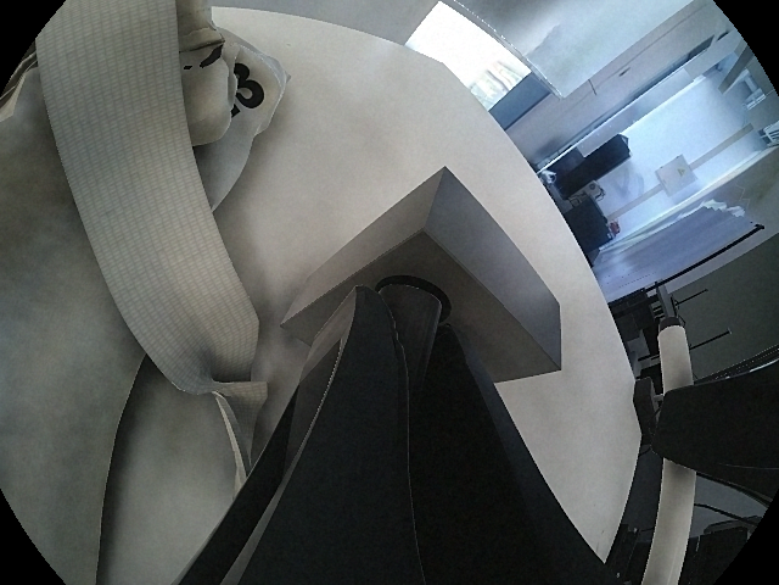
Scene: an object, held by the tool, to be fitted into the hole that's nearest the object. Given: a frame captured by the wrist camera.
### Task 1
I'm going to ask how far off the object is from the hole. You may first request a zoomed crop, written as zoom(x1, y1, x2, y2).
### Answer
zoom(350, 200, 500, 350)
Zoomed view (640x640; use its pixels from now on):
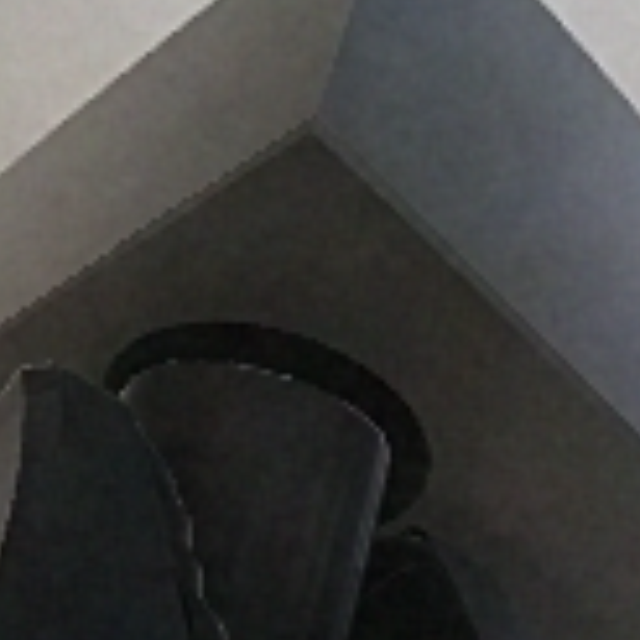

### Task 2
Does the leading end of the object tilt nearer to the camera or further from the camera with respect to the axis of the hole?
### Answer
nearer

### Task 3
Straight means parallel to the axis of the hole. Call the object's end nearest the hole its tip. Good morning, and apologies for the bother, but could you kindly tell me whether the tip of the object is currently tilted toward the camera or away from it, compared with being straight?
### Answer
Toward

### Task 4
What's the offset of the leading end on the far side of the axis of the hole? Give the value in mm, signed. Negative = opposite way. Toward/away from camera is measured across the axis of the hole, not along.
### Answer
-5

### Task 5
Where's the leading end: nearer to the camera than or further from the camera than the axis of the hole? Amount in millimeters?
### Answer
nearer, 5 mm
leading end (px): (256, 429)
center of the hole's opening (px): (262, 438)
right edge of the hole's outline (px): (423, 490)
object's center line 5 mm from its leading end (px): (232, 516)
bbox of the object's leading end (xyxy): [122, 357, 392, 490]
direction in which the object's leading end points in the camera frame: [0.27, -0.87, 0.42]
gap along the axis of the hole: 3 mm
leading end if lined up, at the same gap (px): (249, 481)
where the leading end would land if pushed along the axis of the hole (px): (270, 385)
